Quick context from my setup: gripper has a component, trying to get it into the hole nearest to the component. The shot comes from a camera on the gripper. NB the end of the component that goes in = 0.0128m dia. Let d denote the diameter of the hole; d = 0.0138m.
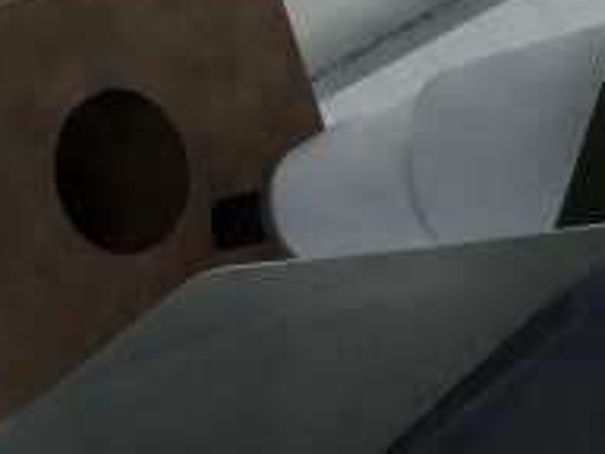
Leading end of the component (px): (215, 227)
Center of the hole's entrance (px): (124, 170)
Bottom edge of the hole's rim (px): (141, 253)
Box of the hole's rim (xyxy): [54, 88, 189, 254]
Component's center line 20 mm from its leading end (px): (399, 184)
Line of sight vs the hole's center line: 39°
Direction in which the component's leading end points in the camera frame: [-0.84, 0.28, 0.48]
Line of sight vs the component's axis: 47°
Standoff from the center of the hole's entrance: 1 mm
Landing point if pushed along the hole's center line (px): (208, 229)
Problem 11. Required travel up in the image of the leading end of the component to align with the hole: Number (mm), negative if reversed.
6
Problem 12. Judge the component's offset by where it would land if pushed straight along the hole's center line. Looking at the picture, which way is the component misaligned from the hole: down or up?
Down
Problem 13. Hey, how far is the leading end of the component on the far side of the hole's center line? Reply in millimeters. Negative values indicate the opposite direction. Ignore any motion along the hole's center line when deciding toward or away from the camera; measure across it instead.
7
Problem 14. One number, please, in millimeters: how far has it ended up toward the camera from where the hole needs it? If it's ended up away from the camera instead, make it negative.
-7 mm
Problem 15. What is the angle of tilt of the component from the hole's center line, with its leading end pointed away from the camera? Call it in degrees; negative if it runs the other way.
-6
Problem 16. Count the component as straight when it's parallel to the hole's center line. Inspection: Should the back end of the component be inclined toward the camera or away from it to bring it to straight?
The back end should be inclined 6° toward the camera.
